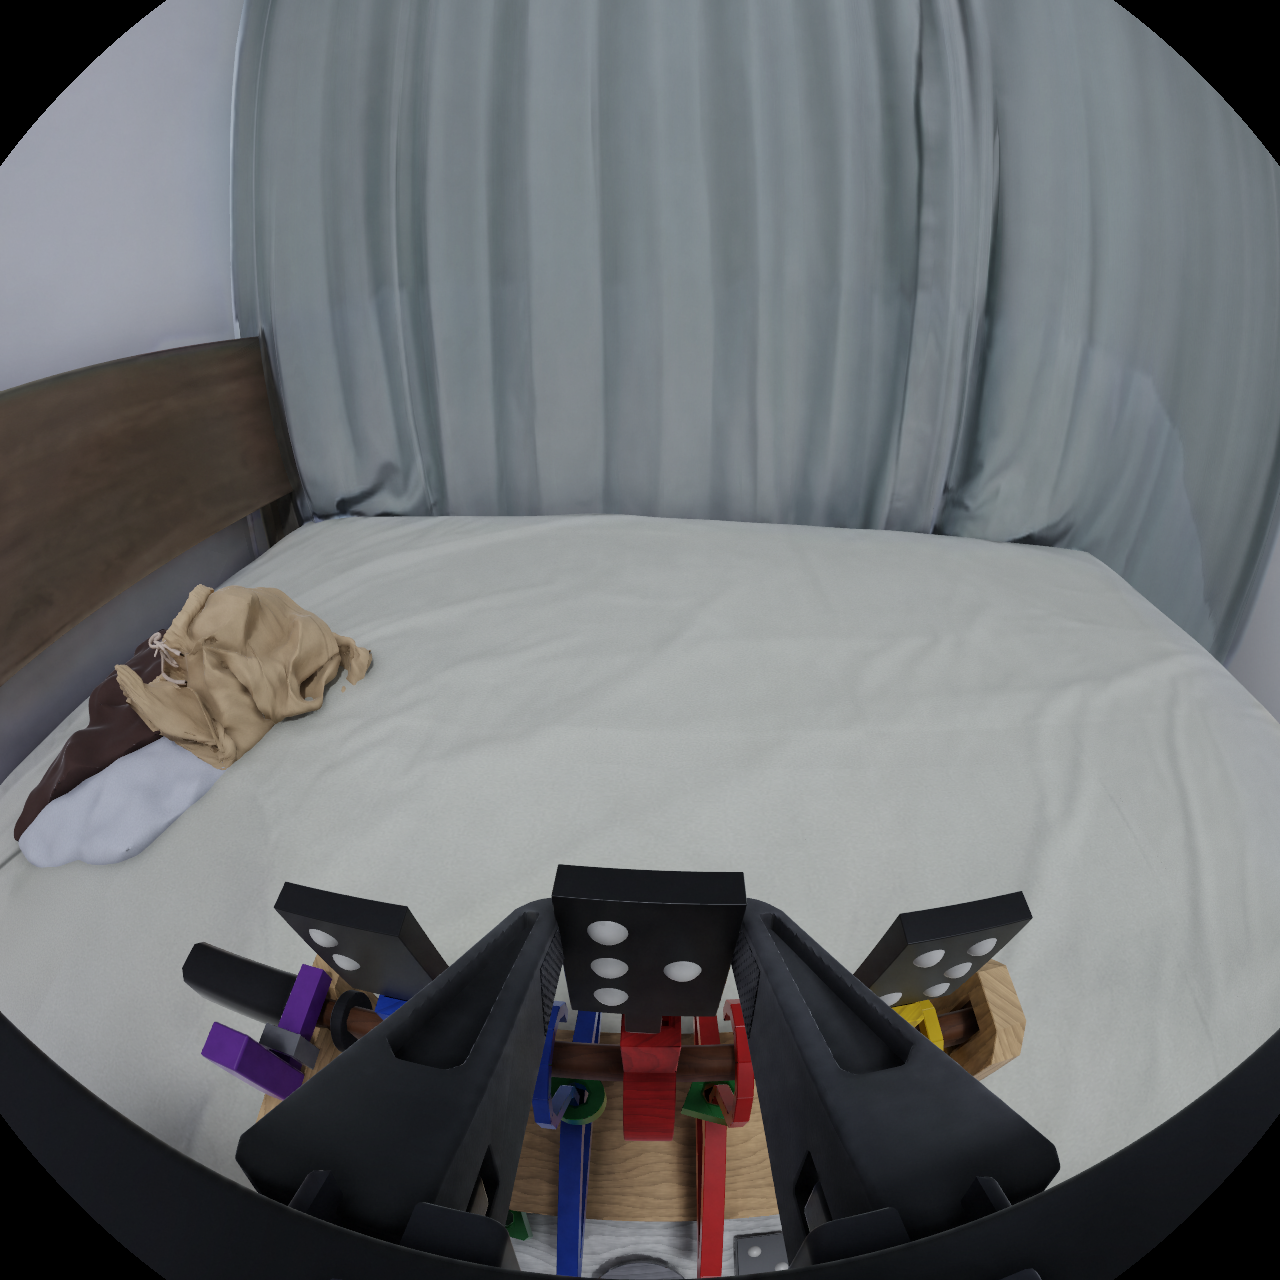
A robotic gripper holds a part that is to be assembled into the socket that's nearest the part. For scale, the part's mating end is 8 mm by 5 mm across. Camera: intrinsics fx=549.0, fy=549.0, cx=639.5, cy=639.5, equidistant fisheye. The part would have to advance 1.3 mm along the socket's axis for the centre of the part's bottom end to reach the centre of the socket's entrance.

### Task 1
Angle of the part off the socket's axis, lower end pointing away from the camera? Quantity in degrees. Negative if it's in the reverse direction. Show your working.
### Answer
Lower end at (643, 1027)
50 mm back along its center line: (648, 910)
If it were straight, that would be at (641, 928)
The difference has a component of 18.3 px further from the camera
At about 5.11 px/mm, that's 18.3 / 5.11 = 3.6 mm
Its rear end leans asin(3.6 / 50) = 4° that way, so its lower end points nearer to the camera
Answer: -4
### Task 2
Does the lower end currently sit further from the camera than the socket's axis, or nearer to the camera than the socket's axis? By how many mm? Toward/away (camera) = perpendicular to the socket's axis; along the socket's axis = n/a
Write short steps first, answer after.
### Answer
Lower end at (643, 1027), socket at (651, 1013)
Gap along the axis ≈ 1.3 mm
Pushed straight in, it lands at (643, 1029)
Its miss has a component of 16.3 px nearer to the camera
Scale that way ≈ 3.71 px/mm
Offset = 16.3 / 3.71 = 4.4 mm
Answer: Nearer, 4.4 mm
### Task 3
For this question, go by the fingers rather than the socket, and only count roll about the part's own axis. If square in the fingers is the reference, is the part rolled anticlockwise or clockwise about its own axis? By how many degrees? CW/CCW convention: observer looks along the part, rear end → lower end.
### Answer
Clockwise, 2 degrees
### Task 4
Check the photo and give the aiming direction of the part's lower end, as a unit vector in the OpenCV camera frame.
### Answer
[-0.01, 0.90, 0.44]
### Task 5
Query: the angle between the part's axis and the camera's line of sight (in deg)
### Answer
23 degrees
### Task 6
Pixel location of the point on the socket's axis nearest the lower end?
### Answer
(651, 1011)
